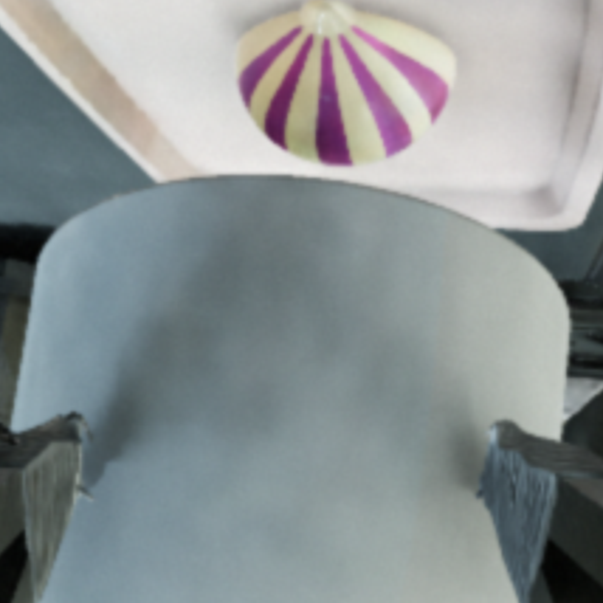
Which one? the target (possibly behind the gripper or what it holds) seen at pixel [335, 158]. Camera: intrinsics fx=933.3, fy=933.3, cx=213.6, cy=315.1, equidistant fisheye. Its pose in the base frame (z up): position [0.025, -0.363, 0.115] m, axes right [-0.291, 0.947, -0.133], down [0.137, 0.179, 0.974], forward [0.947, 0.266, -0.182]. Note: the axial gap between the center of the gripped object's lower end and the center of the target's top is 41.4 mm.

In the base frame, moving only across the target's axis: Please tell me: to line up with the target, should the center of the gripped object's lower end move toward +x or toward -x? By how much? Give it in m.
-x, 0.0015 m

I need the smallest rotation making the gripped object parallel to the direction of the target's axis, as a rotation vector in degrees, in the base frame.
[-5, 14, 0]

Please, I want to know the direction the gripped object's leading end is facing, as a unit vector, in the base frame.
[0.25, 0.09, -0.97]

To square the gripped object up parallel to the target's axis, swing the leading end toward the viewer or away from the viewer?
toward

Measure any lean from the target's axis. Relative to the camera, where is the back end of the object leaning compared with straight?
Toward the camera

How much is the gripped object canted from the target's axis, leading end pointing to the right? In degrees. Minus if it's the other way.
-0.3

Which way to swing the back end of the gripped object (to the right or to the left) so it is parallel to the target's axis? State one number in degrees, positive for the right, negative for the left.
-0.3

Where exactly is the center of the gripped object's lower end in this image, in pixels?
(300, 321)

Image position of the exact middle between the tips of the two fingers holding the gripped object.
(287, 443)

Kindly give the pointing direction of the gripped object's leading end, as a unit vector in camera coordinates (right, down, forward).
[0.14, -0.89, 0.43]

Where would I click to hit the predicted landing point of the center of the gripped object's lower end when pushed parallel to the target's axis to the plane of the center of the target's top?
(319, 157)
